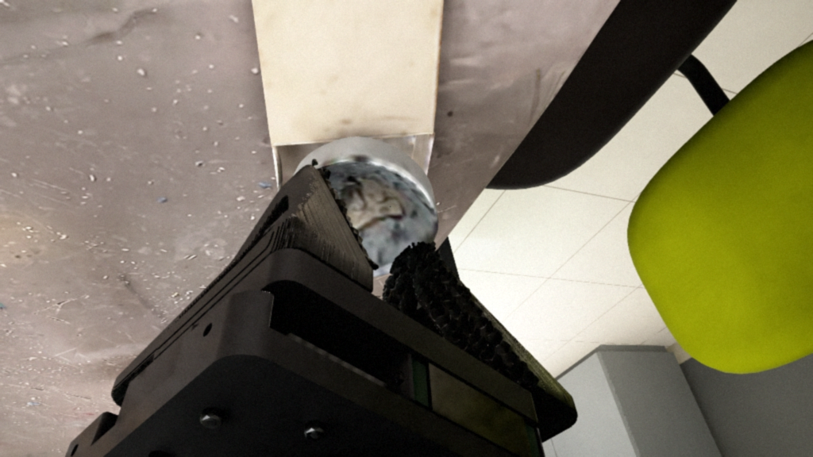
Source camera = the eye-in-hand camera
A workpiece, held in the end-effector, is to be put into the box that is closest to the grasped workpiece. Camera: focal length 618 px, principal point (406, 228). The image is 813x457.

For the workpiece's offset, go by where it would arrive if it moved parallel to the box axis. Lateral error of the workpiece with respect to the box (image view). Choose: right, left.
Right
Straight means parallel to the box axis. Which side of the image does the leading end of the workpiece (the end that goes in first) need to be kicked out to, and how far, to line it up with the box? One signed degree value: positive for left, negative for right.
12°
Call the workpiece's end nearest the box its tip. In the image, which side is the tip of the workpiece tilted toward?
Right
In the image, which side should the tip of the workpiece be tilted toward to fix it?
Left
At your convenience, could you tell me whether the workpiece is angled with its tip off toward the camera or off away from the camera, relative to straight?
Away
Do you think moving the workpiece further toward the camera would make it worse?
Yes
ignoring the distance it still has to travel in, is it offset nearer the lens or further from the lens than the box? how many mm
nearer the lens, 8.5 mm
